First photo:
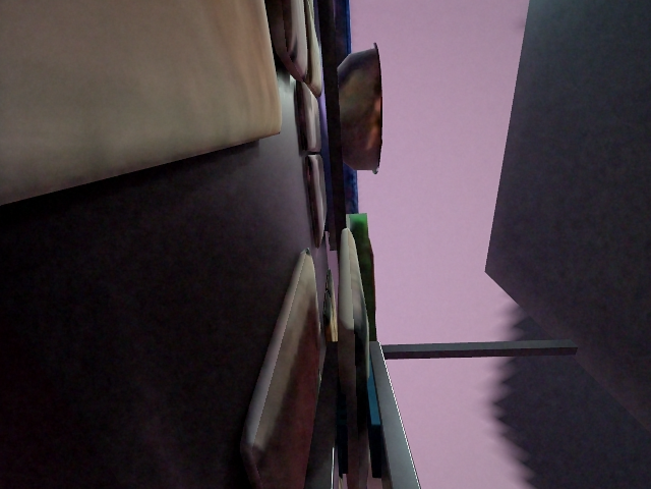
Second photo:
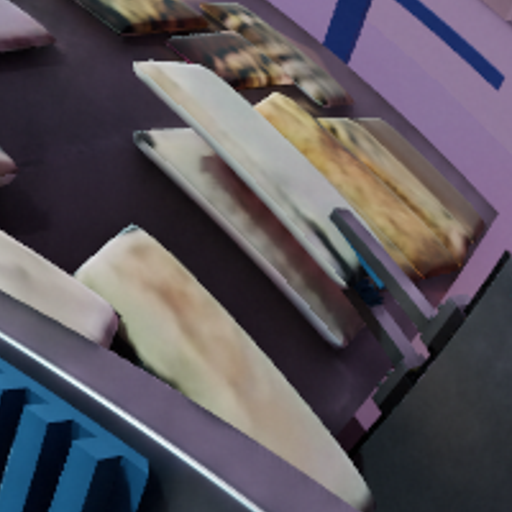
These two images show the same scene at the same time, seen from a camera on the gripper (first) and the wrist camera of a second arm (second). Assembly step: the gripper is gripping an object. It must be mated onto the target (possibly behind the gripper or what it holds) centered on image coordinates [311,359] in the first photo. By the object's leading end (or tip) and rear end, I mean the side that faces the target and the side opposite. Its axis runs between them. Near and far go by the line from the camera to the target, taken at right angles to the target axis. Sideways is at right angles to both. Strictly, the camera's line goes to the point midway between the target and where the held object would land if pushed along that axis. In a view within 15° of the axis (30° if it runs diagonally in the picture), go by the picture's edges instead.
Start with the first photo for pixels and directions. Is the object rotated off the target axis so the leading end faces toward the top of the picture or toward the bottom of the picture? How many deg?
1° up
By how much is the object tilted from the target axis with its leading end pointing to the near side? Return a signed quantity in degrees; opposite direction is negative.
1
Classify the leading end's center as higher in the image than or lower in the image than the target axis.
Higher
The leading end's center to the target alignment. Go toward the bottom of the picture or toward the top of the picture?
Down
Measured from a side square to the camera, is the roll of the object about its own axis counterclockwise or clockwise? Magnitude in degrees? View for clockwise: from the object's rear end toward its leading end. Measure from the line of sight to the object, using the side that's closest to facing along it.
32° counterclockwise
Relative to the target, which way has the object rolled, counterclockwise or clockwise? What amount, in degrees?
6° clockwise
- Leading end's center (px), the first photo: [341, 315]
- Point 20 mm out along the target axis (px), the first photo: [339, 359]
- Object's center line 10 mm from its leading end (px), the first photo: [355, 314]
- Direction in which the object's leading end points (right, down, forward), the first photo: [-1.00, 0.04, 0.08]
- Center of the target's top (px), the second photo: [274, 211]
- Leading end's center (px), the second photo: [263, 170]
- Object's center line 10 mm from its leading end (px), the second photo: [271, 156]
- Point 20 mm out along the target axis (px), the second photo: [290, 184]
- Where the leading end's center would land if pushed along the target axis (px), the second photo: [244, 203]
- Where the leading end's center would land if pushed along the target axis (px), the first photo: [309, 316]
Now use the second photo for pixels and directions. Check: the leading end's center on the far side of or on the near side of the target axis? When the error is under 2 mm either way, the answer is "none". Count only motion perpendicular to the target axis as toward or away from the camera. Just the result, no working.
Near side
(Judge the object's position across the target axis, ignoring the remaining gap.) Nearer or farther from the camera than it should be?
nearer
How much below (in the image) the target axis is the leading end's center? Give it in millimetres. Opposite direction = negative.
-18
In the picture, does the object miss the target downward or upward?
It misses upward in the picture.
